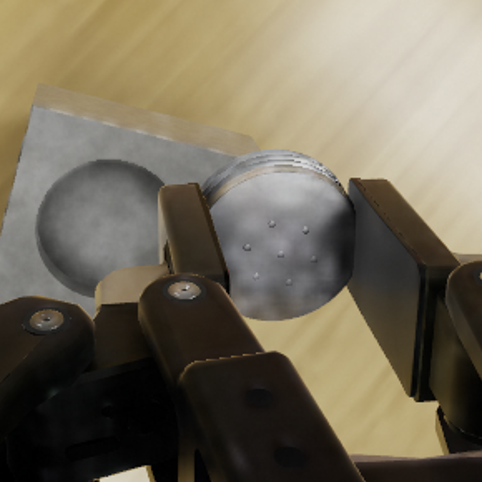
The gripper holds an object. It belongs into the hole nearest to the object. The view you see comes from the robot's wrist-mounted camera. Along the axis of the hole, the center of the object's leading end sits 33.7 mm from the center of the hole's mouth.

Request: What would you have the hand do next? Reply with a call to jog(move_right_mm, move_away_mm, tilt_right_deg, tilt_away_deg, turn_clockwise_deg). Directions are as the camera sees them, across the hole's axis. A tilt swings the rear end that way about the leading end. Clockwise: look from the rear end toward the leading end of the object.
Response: jog(-31.6, 4.7, 1, -8, 0)
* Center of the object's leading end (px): (269, 225)
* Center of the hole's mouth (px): (108, 230)
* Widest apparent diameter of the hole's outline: 146 px
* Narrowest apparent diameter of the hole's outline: 139 px
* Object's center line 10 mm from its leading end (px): (280, 252)
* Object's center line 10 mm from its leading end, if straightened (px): (279, 244)
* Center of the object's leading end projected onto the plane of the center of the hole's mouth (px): (240, 173)
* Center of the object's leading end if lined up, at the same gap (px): (111, 293)
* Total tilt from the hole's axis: 8.0°
